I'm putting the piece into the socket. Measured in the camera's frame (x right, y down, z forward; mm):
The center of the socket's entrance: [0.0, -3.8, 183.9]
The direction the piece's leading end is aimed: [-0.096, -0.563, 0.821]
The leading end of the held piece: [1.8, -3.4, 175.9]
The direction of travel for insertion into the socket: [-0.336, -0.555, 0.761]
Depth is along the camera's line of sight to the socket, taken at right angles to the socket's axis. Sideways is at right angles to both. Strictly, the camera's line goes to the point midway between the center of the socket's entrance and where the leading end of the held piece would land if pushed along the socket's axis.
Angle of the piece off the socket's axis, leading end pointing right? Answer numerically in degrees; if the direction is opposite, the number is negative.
+11.9
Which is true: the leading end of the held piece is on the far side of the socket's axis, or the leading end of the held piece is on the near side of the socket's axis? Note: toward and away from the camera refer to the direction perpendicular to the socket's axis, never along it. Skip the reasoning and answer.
Near side
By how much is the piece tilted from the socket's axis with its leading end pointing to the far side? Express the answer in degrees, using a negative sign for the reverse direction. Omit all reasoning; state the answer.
+7.8
